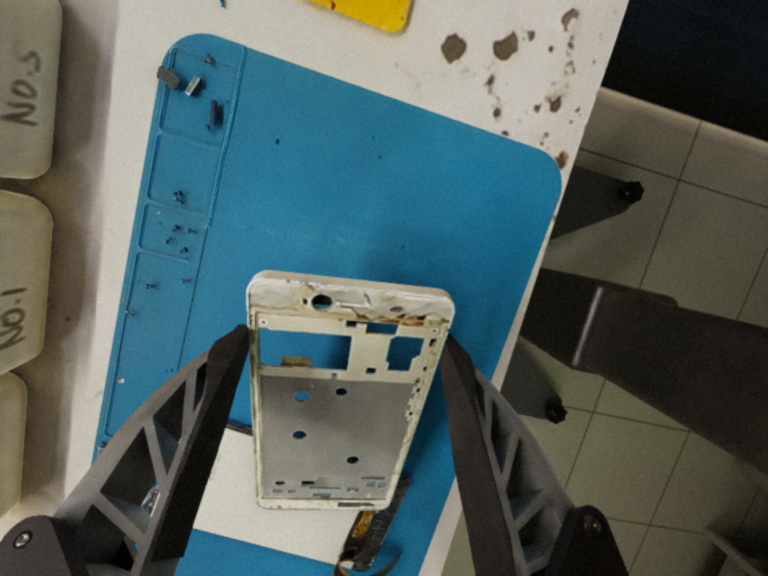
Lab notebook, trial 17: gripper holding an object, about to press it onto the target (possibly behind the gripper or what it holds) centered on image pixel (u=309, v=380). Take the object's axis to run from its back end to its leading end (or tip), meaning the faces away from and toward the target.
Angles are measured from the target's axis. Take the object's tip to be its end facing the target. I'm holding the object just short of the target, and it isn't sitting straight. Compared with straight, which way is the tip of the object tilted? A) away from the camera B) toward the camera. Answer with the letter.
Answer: B
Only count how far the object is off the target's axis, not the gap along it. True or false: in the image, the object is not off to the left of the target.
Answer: True
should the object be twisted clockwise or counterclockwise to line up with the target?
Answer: clockwise
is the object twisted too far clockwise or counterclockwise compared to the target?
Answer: counterclockwise
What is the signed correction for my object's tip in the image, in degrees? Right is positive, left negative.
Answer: 4°
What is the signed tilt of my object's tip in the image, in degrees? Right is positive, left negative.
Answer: -4°
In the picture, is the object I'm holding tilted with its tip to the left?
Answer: Yes
